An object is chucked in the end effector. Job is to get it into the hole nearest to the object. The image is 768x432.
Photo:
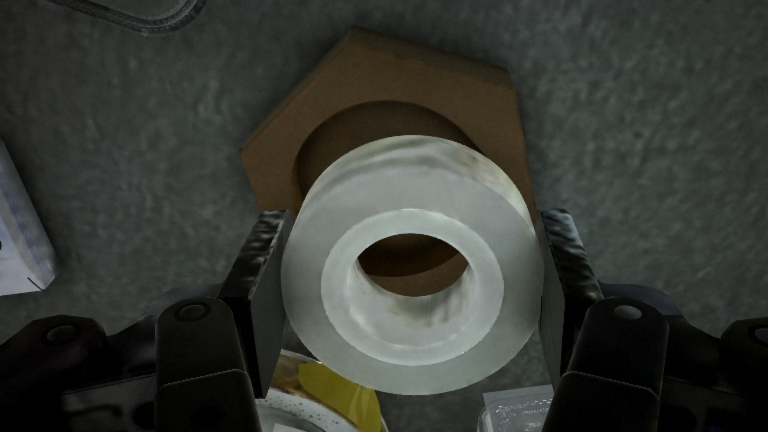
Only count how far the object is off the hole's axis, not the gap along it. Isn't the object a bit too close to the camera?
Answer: Yes
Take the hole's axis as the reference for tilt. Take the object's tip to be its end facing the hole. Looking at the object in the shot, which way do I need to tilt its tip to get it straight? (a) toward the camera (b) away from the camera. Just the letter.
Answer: a
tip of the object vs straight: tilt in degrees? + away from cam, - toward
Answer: +3°
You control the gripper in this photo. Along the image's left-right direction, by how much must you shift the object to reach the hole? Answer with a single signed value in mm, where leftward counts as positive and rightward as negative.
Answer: +7.0 mm
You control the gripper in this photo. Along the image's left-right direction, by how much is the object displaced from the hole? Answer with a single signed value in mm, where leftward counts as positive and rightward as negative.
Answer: -7.0 mm
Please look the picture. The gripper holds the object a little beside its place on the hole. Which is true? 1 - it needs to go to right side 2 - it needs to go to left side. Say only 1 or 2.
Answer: 2
